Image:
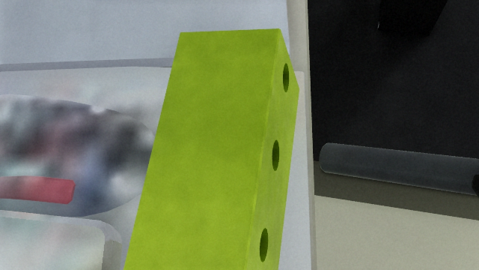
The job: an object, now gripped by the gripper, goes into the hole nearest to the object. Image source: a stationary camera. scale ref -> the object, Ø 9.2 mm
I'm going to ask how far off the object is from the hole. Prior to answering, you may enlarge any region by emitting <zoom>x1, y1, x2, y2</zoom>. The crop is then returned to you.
<zoom>210, 30, 450, 270</zoom>
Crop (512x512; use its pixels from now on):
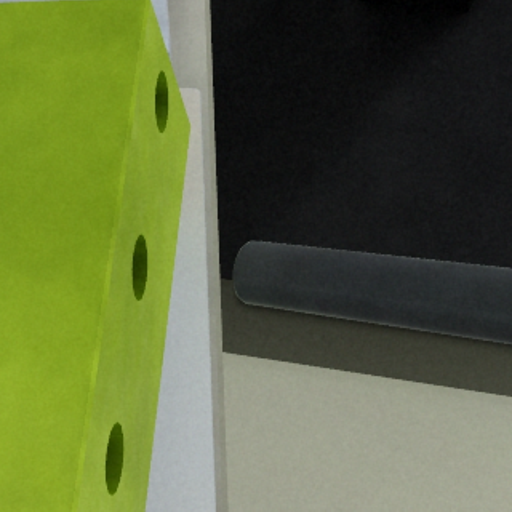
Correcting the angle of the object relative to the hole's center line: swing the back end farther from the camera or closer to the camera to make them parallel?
Farther
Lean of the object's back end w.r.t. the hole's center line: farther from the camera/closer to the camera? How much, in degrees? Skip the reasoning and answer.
Closer, 22.9°
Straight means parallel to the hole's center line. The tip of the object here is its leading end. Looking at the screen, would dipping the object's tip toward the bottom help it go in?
Yes
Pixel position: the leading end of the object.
(247, 271)
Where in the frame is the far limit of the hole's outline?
(147, 267)
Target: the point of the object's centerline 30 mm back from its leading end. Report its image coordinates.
(457, 298)
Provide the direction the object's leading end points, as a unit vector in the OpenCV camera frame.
[-0.75, -0.08, 0.65]
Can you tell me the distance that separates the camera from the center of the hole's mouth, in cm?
15.6 cm
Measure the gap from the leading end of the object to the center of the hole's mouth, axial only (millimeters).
15.6 mm
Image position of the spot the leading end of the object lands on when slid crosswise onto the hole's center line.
(246, 271)
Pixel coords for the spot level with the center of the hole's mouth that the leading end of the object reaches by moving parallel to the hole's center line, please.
(140, 267)
